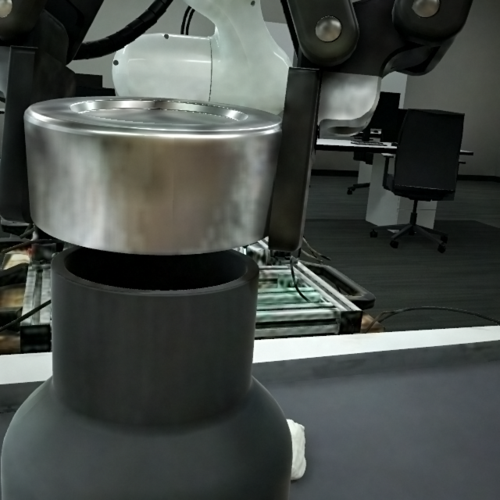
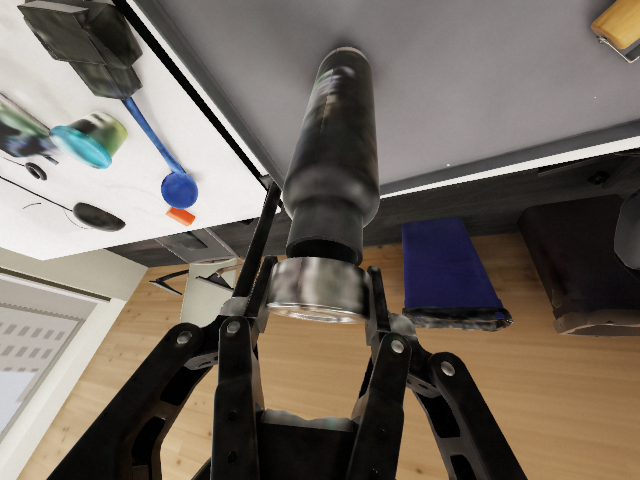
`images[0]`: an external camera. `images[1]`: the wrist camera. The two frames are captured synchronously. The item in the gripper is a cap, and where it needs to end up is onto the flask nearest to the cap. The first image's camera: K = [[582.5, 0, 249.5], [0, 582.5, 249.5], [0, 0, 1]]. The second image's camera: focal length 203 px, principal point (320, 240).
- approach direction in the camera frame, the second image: [0.11, -0.84, 0.54]
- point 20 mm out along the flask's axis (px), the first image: (160, 176)

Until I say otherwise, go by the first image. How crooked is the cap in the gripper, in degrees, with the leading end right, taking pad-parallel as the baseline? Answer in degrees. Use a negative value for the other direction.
0
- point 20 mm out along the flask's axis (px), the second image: (319, 289)
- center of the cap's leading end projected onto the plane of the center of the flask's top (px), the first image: (158, 260)
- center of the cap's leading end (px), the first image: (159, 213)

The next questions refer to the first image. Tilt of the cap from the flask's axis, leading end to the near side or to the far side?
far side

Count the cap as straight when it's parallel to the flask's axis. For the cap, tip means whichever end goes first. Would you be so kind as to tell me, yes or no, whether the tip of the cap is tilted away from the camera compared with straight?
Yes
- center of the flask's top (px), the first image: (158, 261)
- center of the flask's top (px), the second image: (323, 258)
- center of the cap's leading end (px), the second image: (321, 274)
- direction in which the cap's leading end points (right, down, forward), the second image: [0.10, -0.89, 0.45]
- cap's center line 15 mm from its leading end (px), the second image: (318, 300)
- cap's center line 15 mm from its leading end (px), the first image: (160, 148)
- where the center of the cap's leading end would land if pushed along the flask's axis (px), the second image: (323, 257)

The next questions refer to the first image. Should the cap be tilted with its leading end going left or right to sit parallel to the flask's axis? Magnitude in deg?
1 deg left

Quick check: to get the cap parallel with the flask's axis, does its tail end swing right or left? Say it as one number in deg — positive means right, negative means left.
+1
